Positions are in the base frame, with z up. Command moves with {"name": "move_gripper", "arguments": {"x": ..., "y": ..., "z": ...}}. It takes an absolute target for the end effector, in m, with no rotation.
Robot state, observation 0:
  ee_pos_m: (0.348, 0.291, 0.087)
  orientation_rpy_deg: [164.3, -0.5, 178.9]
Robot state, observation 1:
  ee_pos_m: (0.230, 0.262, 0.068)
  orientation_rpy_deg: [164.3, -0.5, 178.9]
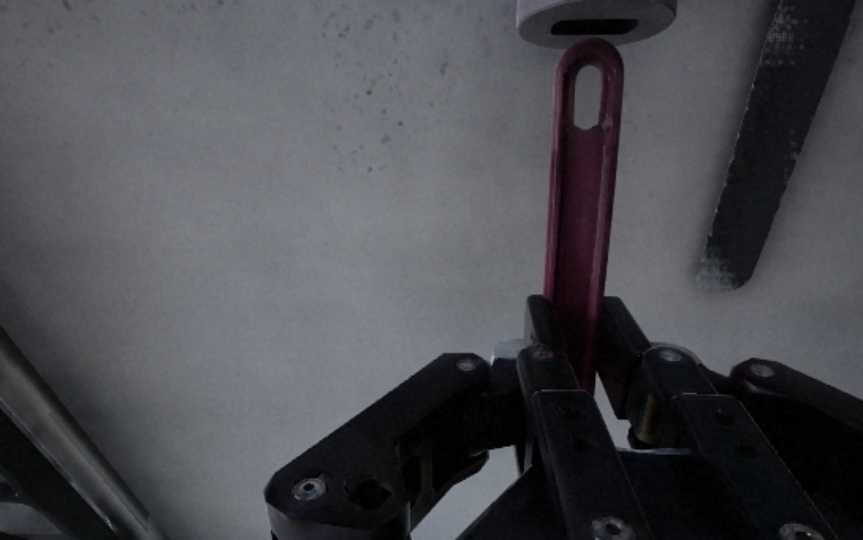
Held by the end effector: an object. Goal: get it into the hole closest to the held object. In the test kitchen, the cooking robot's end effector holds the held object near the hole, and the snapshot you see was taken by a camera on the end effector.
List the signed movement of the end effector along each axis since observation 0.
(-0.118, -0.029, -0.019)
